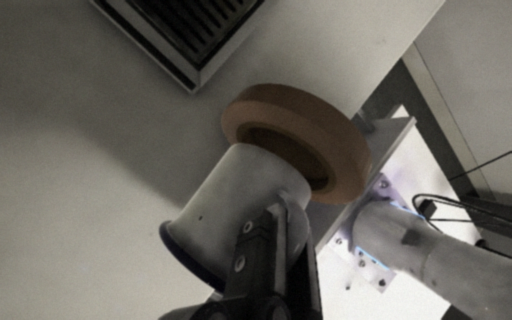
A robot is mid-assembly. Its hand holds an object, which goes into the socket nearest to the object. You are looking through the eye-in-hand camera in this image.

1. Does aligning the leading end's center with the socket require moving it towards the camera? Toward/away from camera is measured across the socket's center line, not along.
Yes
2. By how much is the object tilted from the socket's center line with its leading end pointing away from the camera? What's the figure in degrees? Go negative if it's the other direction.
-2
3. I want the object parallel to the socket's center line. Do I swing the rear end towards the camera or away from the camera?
Towards
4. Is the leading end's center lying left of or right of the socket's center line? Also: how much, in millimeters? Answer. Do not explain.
4 mm left
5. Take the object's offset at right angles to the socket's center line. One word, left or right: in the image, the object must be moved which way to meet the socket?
right
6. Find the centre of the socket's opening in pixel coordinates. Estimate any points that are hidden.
(280, 162)
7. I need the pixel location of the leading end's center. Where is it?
(270, 170)
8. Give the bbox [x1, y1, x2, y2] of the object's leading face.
[234, 141, 311, 194]
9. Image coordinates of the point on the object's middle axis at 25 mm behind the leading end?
(255, 194)
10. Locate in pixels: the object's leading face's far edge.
(264, 179)
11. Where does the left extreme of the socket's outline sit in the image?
(241, 137)
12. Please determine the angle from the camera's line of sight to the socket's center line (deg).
66
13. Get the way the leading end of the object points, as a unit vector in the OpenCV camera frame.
[0.53, -0.79, 0.32]
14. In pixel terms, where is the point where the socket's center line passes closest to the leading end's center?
(275, 170)
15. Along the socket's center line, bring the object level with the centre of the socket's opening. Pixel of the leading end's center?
(275, 162)
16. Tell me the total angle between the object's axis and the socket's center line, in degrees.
2
